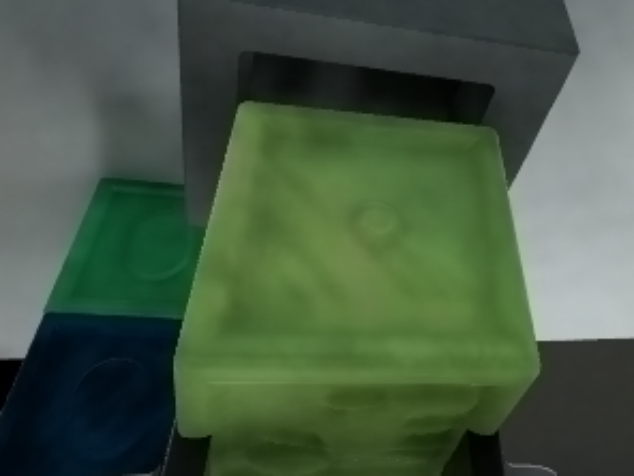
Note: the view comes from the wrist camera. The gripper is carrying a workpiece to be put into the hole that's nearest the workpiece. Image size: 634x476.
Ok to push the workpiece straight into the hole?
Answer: No. Move the workpiece 1.0 mm left and 2.9 mm closer to the camera. Then push it straight in.

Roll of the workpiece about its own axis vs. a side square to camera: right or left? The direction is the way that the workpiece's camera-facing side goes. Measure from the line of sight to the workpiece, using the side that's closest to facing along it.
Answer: Right

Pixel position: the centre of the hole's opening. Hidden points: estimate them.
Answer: [354, 149]

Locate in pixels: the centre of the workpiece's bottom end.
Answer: [355, 190]

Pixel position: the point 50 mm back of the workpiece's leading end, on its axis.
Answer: [345, 419]

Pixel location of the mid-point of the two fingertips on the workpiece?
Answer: [343, 327]

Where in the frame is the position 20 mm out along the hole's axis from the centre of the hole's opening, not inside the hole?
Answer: [349, 219]

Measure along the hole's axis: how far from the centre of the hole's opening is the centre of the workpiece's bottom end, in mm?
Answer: 10.0 mm

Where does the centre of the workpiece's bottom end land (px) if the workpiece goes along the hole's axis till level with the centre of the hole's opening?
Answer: [357, 157]
